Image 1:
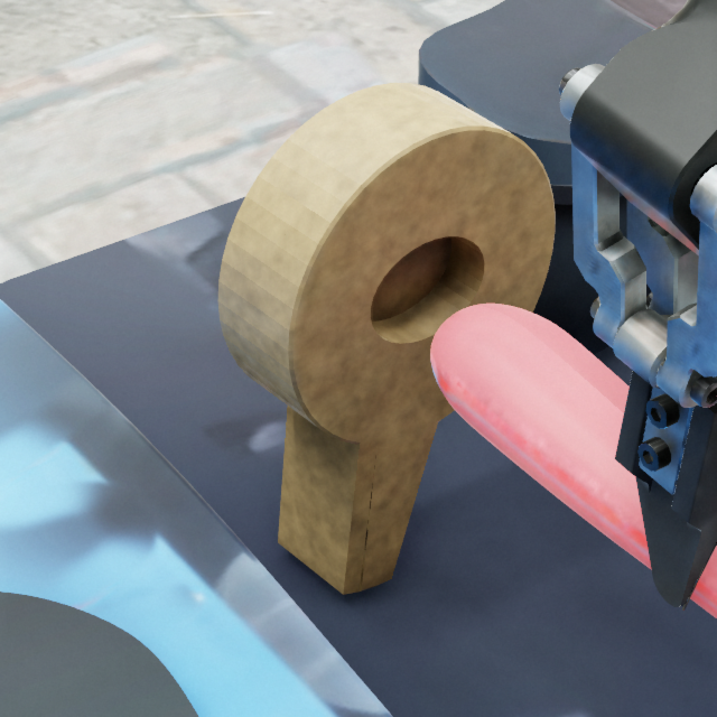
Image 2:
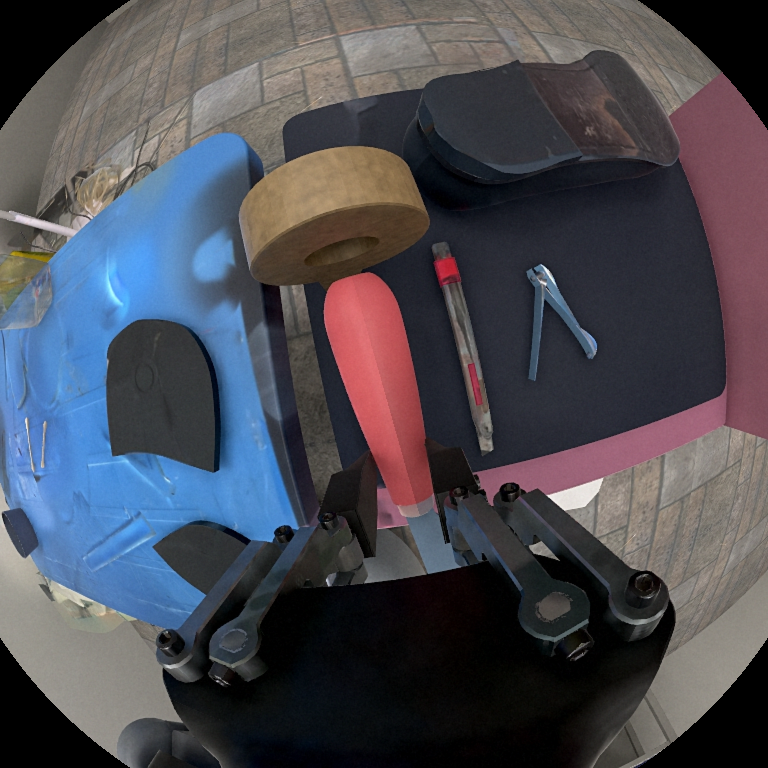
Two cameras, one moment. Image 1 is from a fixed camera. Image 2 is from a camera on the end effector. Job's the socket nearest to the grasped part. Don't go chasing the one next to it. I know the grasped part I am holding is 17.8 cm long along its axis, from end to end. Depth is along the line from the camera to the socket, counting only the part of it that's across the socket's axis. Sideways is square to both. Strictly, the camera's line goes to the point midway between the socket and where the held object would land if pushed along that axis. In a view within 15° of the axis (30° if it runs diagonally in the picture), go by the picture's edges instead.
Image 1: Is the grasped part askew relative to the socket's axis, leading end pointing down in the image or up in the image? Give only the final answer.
Up
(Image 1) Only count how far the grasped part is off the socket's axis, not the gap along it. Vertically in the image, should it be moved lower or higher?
Higher
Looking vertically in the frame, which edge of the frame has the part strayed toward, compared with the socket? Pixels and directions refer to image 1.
The bottom edge
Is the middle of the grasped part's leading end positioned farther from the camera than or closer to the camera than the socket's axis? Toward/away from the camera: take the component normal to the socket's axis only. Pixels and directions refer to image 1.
Farther
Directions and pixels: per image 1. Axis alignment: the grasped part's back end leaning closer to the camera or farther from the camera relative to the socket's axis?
Farther
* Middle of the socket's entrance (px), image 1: [428, 290]
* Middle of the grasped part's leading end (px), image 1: [460, 330]
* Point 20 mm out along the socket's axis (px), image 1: [492, 331]
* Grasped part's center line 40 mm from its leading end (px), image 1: [591, 432]
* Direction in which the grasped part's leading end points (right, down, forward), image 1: [-0.63, -0.51, 0.58]
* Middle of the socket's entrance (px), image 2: [341, 251]
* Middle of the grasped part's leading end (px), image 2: [350, 277]
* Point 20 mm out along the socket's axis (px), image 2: [355, 297]
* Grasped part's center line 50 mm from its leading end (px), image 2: [385, 392]
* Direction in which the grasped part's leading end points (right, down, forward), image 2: [-0.29, -0.94, -0.18]
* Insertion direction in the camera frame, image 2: [-0.29, -0.95, -0.10]
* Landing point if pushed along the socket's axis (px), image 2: [343, 254]
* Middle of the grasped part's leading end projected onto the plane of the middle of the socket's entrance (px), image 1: [427, 309]
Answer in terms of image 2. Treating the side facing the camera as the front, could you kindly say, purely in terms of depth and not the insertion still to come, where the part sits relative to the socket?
Behind it
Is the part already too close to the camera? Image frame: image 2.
No
